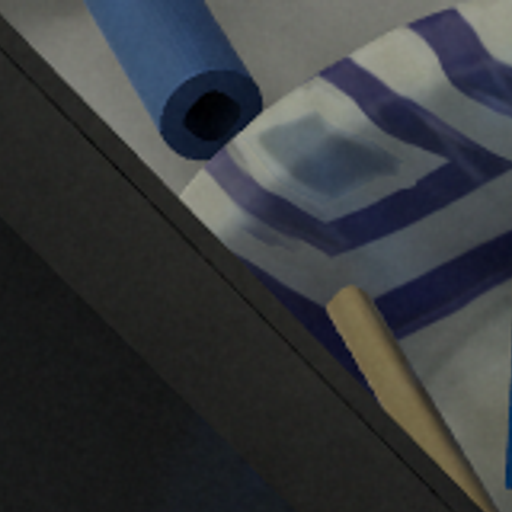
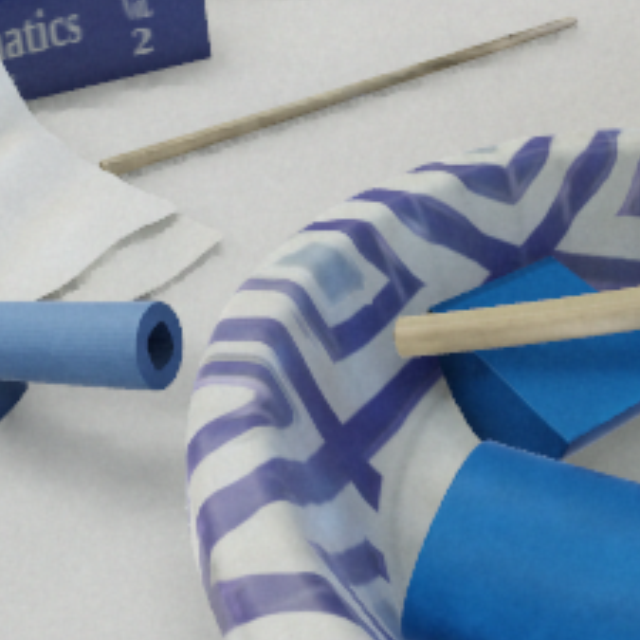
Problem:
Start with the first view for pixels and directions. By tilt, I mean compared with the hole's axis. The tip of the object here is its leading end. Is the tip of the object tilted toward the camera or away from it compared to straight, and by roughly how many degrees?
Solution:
Away from the camera, 4.0°
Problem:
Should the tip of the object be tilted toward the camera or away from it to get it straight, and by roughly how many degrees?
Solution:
Toward the camera, 4.0°
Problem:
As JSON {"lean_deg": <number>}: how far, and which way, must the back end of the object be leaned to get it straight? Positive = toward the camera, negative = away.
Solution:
{"lean_deg": -4.0}
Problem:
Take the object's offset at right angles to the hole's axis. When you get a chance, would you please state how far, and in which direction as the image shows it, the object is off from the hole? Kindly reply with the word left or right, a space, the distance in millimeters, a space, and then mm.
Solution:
right 2.5 mm
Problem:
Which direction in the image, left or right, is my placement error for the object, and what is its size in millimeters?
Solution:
Right, 2.5 mm
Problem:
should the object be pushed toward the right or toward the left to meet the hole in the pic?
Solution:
toward the left
